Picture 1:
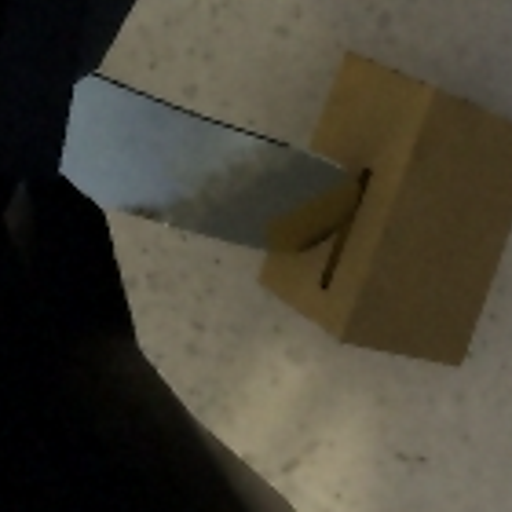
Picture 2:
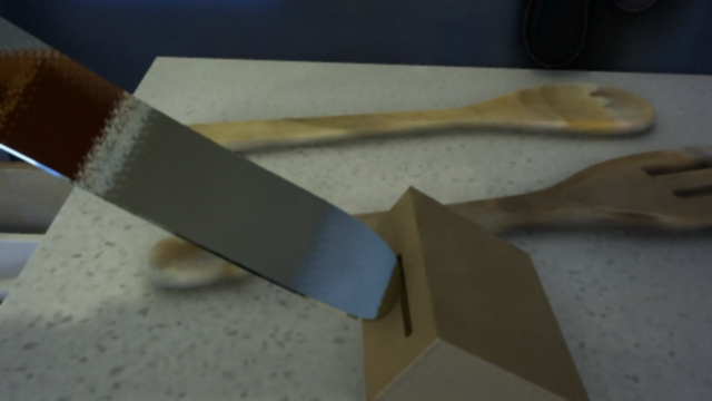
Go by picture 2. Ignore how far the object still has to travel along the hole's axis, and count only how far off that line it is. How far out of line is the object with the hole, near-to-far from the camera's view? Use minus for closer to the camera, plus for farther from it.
+2 mm
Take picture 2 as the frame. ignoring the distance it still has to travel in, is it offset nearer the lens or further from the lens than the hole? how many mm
further from the lens, 2 mm
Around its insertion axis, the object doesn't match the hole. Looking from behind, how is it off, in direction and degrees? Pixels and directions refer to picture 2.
Clockwise by 21°
